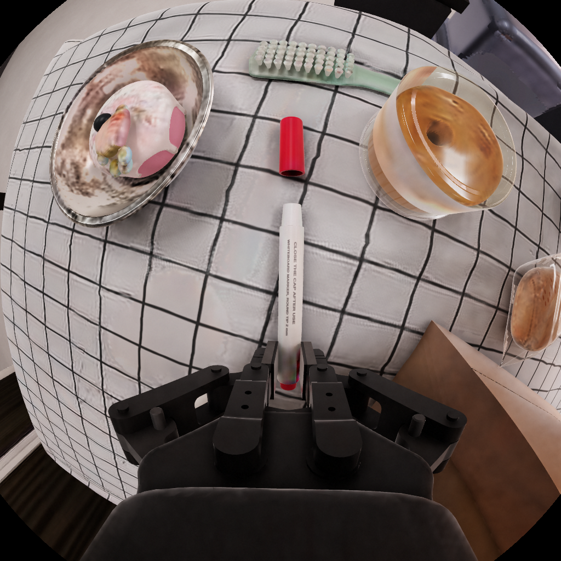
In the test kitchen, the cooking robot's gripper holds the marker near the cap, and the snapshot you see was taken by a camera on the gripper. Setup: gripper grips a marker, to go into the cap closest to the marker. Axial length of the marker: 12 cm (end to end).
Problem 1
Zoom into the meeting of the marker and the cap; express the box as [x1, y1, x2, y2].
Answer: [220, 150, 360, 290]
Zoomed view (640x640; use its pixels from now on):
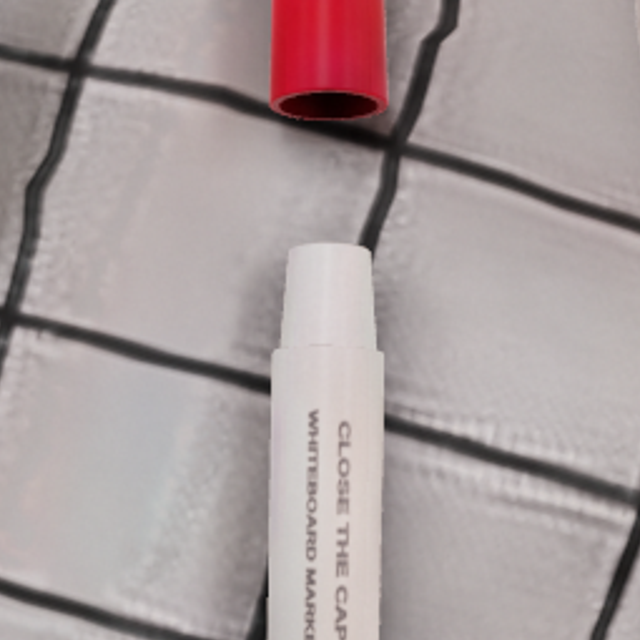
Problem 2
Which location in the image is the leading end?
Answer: x=329, y=250
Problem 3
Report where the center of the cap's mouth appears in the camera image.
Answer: x=328, y=106
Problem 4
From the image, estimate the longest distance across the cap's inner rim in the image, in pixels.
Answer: 100
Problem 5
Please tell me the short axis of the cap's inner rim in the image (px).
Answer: 27
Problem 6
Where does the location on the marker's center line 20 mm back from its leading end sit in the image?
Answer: x=327, y=396
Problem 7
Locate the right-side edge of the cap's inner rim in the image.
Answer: x=379, y=106
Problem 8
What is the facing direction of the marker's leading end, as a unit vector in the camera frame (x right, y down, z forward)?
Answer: [0.02, -1.00, -0.08]
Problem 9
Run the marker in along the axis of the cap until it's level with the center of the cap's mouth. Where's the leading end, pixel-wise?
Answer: x=328, y=110
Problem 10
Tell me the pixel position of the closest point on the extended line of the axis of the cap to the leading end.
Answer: x=329, y=248
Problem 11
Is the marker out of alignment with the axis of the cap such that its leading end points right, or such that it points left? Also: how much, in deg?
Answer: 1° right
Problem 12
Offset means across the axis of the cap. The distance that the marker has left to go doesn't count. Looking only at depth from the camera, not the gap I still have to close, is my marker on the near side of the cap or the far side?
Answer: It's on the far side.
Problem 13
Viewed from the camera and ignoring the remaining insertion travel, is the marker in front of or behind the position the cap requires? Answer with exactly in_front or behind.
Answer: behind
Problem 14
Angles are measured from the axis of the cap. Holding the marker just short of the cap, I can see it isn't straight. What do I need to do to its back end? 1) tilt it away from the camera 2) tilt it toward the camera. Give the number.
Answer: 1
